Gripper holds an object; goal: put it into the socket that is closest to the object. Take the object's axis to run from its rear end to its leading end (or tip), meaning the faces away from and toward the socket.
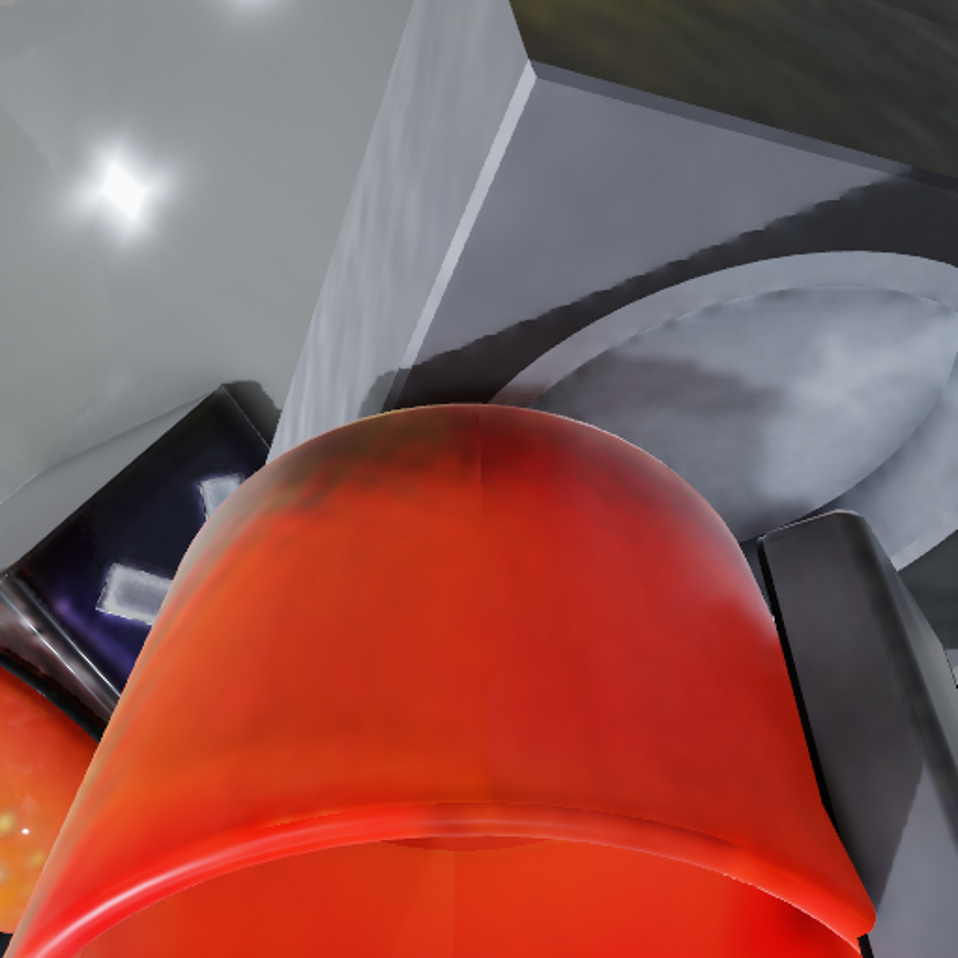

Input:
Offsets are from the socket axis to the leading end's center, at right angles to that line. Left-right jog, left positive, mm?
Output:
-29.2 mm
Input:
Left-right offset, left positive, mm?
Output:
29.2 mm
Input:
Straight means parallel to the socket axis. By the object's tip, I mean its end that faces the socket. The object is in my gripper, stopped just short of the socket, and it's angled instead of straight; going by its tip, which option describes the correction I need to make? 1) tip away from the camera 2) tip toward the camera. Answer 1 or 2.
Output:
2
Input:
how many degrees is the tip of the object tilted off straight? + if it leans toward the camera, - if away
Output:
-21°
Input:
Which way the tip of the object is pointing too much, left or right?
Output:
It points too much to the right.
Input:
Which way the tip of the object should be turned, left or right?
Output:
It should be turned to the left.
